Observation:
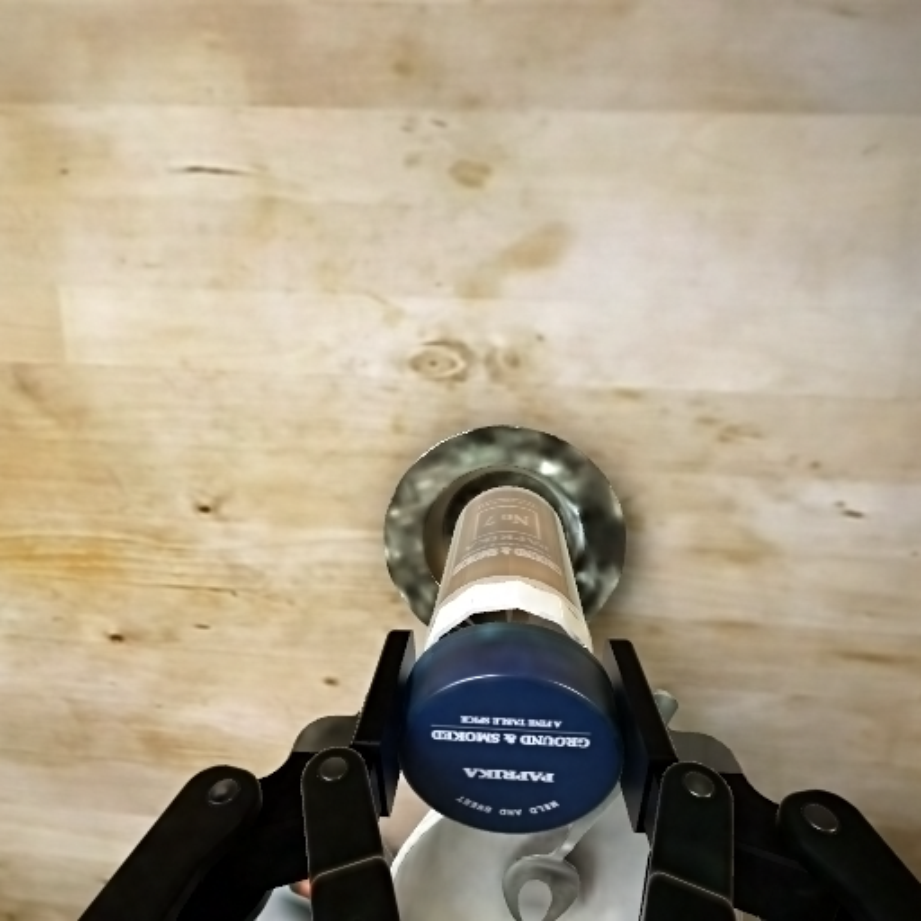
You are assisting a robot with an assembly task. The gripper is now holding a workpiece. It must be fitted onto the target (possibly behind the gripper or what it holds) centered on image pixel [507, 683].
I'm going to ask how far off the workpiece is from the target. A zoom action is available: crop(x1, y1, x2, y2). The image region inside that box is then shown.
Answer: crop(350, 490, 690, 830)
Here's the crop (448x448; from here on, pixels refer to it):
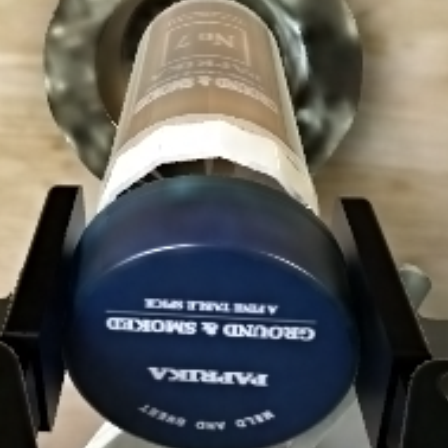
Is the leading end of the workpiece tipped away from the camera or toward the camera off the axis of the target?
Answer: toward
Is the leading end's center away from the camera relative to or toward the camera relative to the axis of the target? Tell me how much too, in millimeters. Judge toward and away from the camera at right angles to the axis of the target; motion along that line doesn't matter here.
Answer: away, 1.8 mm
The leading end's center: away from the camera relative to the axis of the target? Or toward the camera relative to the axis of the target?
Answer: away
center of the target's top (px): (206, 255)
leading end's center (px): (207, 284)
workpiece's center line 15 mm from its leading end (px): (208, 354)
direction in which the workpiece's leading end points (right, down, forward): [0.07, -0.40, 0.91]
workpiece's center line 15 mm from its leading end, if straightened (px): (208, 341)
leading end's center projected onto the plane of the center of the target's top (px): (207, 263)
